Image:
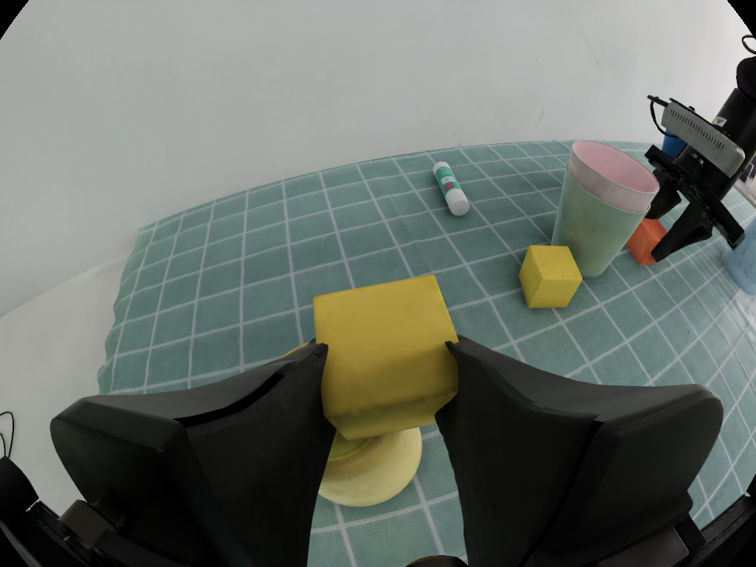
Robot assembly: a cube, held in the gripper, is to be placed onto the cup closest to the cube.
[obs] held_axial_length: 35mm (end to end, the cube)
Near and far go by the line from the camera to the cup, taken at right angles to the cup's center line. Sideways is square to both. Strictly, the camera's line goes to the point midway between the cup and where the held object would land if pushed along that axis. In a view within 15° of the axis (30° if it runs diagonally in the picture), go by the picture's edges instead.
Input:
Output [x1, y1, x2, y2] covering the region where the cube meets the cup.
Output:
[180, 147, 600, 567]
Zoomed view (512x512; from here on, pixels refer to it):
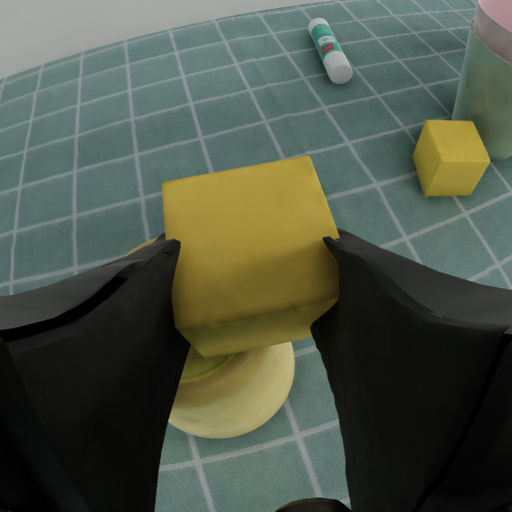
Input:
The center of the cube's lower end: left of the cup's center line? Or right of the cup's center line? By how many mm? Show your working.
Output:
Bottom at [255, 289], cup at [177, 310]
Gap along the axis ≈ 3.7 mm
Pushed straight on, it lands at [255, 294]
Its miss has a component of 79.4 px right
Scale that way ≈ 3.44 px/mm
Offset = 79.4 / 3.44 = 23.1 mm
=> right, 23.1 mm
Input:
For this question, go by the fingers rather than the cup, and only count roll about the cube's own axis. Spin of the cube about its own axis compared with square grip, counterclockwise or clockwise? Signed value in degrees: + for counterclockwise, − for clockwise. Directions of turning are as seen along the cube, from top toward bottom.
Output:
11
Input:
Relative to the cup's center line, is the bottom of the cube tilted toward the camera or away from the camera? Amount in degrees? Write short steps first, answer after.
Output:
Bottom at [255, 289]
30 mm back along its center line: [251, 242]
If it were straight, that would be at [249, 237]
The difference has a component of 5.6 px toward the camera
At about 4.15 px/mm, that's 5.6 / 4.15 = 1.3 mm
Its top leans asin(1.3 / 30) = 2° that way, so its bottom points away from the camera
=> away, 2°
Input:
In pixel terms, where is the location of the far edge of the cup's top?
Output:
[153, 237]
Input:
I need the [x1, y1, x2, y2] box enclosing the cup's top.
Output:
[92, 232, 268, 400]
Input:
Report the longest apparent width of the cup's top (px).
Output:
180 px
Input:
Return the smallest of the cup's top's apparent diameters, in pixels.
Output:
167 px
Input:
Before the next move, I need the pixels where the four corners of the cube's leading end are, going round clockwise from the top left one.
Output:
[187, 247], [299, 226], [330, 332], [203, 358]
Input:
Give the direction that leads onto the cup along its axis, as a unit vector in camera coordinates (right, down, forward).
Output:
[0.07, 0.64, 0.76]
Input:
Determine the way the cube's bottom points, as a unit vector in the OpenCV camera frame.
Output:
[0.06, 0.61, 0.79]
